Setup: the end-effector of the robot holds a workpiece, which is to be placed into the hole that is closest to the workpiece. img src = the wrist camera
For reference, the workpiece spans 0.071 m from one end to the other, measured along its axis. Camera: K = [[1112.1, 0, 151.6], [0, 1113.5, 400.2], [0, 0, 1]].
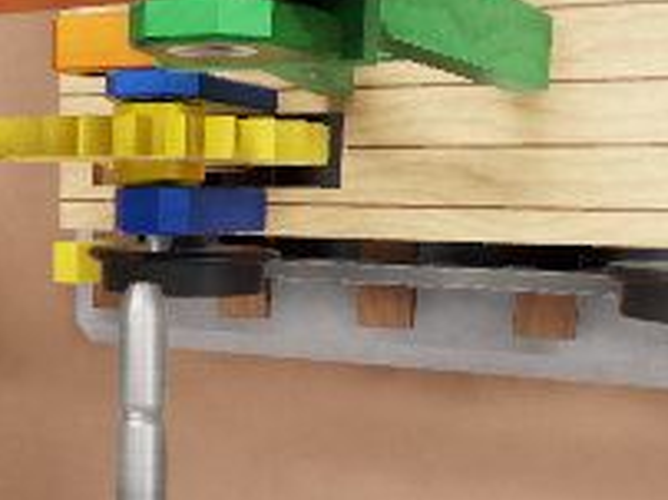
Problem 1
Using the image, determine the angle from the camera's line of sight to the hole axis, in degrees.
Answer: 83

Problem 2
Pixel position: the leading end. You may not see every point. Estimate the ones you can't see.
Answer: [143, 285]

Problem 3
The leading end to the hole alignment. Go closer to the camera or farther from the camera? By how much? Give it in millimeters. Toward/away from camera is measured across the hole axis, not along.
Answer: Can't tell exactly from this view: probably between 9.0 mm closer and 6.0 mm farther. I'd look again from closer, or from another side.

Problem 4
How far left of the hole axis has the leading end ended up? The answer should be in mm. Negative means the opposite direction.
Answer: 8.8

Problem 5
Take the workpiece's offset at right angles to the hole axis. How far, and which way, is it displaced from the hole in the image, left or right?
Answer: 8.8 mm left

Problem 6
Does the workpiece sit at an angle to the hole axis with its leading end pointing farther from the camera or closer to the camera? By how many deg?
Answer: 12 degrees farther

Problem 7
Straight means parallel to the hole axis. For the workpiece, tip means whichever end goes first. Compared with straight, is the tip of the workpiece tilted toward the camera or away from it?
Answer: The tip is tilted 12° away from the camera.

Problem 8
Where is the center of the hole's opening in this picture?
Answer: [211, 50]

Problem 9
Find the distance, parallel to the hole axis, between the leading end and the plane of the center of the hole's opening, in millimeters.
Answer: 31.1 mm

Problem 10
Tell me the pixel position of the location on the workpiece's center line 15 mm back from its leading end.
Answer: [142, 394]
